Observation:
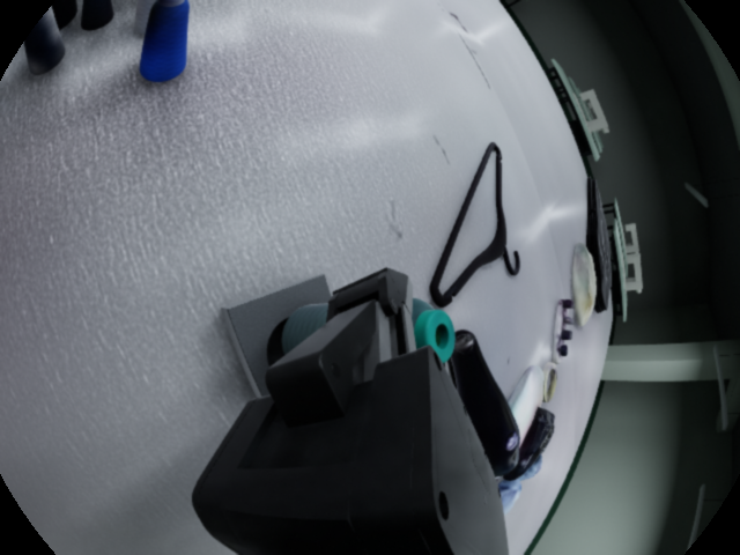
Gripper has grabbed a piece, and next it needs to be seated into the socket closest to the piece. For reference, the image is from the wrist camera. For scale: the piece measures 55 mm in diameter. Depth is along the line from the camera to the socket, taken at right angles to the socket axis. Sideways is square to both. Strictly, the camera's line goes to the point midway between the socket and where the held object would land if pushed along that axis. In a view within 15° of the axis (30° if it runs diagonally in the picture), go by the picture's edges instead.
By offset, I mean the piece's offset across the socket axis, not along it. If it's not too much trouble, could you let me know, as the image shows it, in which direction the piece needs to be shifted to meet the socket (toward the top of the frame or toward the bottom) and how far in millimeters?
Toward the bottom of the frame, 10.1 mm

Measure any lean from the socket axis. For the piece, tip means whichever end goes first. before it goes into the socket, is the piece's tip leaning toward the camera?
yes

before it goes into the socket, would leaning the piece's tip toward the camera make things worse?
yes

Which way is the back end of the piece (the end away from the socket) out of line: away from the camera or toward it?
Away from the camera

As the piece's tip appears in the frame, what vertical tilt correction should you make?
Tip tilted up

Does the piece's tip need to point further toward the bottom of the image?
No

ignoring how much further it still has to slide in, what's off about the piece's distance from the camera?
it's too far

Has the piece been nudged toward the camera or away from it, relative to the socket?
Away from it

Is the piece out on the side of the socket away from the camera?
Yes
